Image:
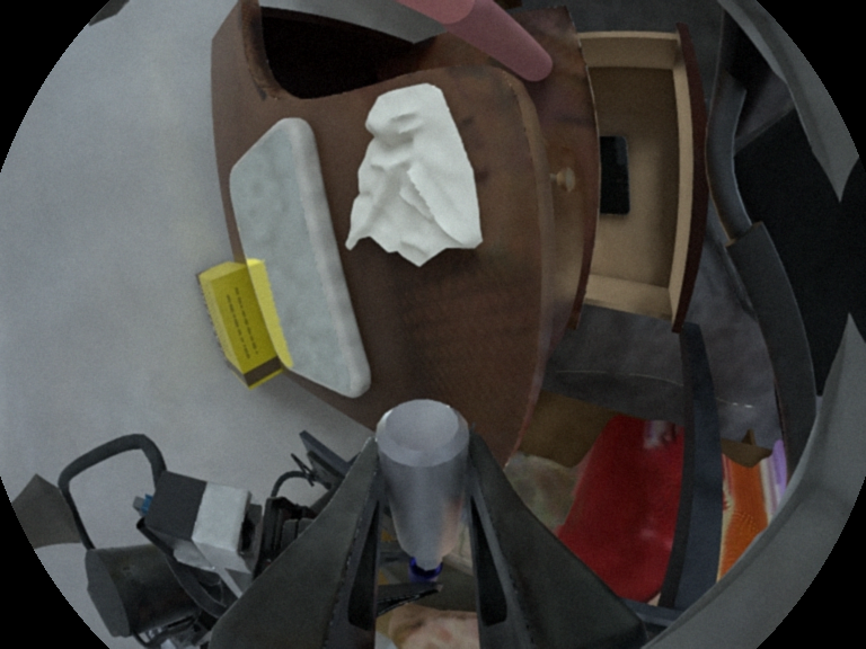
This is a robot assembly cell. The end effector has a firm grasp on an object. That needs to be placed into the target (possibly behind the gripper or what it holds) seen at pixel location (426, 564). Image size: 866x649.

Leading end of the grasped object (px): (428, 558)
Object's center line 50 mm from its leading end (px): (425, 515)
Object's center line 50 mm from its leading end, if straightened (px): (440, 523)
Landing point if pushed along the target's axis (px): (426, 563)
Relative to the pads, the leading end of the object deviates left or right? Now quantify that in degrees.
Right, 1.5°
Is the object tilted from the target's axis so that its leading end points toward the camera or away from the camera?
Toward
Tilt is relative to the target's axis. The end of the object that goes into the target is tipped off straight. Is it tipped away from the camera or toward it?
toward
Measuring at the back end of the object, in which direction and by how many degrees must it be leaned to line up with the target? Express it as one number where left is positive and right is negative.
-7.2°
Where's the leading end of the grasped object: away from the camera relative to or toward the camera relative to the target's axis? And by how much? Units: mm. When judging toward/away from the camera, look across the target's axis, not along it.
Away, 0.6 mm
